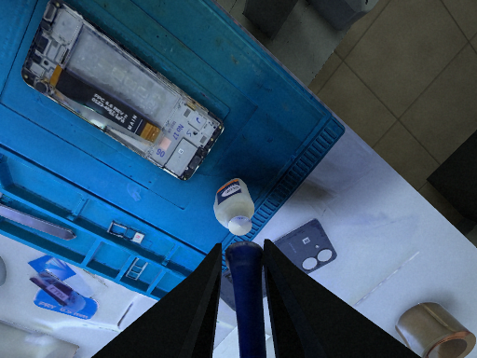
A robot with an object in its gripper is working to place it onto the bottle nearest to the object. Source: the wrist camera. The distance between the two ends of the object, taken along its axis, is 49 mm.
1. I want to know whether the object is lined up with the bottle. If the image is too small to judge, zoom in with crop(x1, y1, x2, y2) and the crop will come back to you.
crop(150, 158, 350, 358)
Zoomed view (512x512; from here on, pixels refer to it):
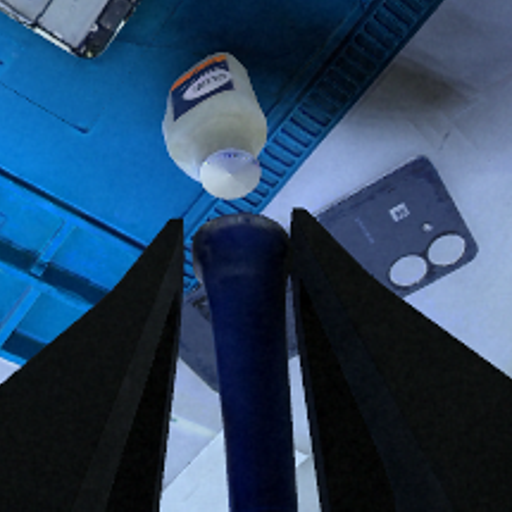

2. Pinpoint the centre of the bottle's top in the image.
[230, 175]

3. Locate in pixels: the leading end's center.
[240, 244]

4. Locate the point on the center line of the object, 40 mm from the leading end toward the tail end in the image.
[261, 458]

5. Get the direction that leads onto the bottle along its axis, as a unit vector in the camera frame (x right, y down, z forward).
[-0.08, -0.30, 0.95]

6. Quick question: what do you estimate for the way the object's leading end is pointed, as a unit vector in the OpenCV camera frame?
[-0.05, -0.48, 0.88]

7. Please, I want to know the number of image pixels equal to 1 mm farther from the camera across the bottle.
3.0

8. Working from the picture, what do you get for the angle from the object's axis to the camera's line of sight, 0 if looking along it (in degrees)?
51 degrees

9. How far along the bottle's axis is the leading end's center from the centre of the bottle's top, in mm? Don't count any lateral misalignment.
28.9 mm

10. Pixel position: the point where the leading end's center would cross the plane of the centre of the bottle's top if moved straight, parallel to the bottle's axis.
[229, 175]

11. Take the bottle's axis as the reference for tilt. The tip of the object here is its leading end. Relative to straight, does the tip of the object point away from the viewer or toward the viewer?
toward

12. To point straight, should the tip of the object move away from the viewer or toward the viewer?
away

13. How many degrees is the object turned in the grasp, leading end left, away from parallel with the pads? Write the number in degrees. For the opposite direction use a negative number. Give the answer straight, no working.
3

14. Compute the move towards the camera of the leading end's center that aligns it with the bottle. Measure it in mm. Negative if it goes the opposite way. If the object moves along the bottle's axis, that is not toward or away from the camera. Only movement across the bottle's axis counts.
0.1

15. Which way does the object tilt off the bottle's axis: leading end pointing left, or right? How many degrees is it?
right, 3 degrees

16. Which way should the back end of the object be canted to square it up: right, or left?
It should be canted right.
